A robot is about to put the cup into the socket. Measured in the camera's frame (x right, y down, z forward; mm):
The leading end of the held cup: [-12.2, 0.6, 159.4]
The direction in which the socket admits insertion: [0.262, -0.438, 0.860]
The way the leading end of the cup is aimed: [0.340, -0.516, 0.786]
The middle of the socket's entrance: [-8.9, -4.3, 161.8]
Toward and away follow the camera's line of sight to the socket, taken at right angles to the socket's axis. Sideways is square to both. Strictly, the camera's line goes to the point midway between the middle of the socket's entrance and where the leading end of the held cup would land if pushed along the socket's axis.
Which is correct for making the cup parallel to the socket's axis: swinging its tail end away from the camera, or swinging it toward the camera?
Toward
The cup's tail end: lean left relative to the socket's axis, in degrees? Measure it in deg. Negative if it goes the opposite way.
1
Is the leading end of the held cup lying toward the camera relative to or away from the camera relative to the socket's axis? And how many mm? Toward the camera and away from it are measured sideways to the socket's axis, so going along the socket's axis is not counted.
Away, 3.9 mm
